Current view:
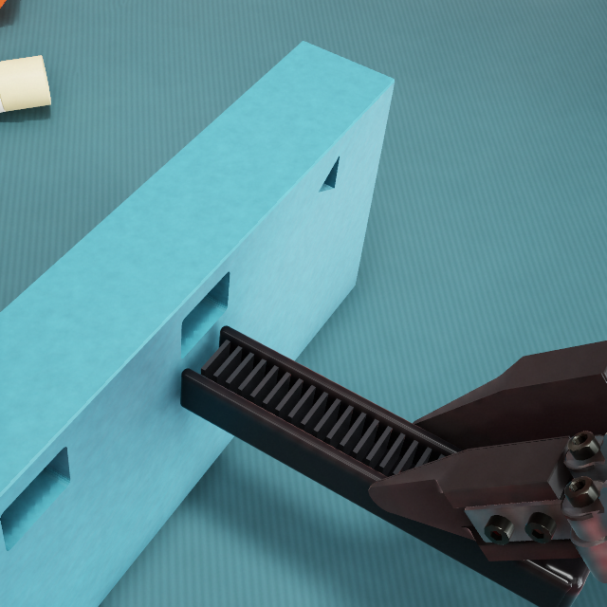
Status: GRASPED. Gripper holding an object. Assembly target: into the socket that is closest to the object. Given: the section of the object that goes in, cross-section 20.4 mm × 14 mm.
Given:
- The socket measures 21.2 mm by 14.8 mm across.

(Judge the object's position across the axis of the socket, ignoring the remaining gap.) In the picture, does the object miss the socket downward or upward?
It misses downward in the picture.
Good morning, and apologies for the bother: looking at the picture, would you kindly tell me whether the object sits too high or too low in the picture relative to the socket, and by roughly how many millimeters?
Too low, by 11.4 mm
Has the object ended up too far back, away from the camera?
Yes
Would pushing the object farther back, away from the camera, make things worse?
Yes
